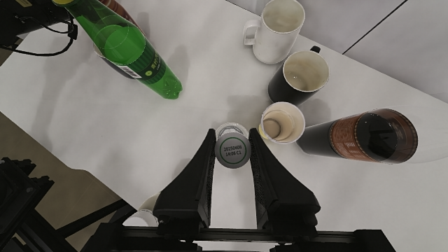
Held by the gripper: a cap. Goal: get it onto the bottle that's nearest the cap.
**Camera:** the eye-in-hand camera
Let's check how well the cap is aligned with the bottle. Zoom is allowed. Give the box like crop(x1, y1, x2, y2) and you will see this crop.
crop(190, 90, 290, 190)
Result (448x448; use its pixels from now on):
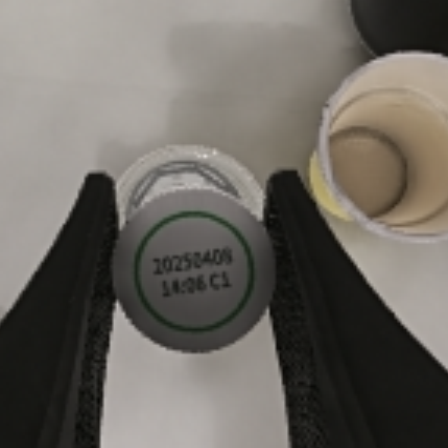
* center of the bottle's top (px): (183, 216)
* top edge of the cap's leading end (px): (191, 183)
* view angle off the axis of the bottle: 4°
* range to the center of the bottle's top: 14.6 cm
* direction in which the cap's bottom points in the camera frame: [0.03, 0.00, 1.00]

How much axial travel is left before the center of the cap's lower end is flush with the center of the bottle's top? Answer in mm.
Unclear when looking along the axis: about 14 to 30 mm. A side view would help.
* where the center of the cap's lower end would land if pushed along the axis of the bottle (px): (191, 258)
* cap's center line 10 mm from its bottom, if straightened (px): (191, 259)
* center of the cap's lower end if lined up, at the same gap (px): (182, 210)

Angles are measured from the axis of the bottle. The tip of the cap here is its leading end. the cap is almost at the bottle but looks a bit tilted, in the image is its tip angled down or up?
its tip is angled up.

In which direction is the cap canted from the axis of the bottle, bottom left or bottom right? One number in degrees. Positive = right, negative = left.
-2

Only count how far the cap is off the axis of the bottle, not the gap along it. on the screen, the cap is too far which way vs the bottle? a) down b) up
a

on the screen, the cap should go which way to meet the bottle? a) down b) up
b

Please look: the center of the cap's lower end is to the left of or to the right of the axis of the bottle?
right

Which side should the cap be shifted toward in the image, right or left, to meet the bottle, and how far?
Left, 1.9 mm
